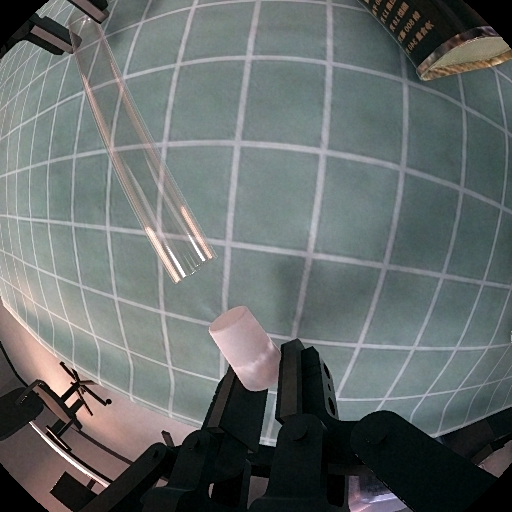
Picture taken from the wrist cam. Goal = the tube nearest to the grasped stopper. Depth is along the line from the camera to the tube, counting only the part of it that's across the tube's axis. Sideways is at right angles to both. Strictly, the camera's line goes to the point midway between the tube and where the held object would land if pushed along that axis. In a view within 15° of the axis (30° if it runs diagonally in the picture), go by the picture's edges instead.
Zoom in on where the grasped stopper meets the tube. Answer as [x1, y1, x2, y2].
[140, 240, 330, 430]
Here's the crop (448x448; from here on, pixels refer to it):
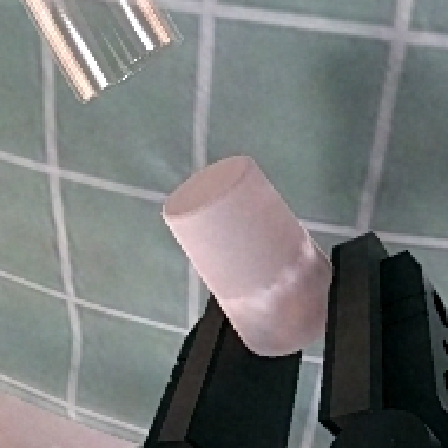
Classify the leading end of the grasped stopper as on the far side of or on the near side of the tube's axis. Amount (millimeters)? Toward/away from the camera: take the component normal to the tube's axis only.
Hard to tell from this view: probably between 23.0 mm to the near side and 4.0 mm to the near side. I'd look again from closer, or from another side.
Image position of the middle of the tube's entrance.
(131, 70)
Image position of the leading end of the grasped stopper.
(205, 184)
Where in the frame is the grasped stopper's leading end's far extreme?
(196, 171)
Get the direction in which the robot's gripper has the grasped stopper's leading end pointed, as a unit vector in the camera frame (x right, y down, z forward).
[-0.50, -0.86, -0.15]
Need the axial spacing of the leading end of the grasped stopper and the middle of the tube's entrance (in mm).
18.7
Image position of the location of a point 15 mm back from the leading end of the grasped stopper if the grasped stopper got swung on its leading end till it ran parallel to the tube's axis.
(256, 258)
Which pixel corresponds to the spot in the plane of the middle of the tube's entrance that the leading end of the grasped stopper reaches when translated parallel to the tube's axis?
(136, 76)
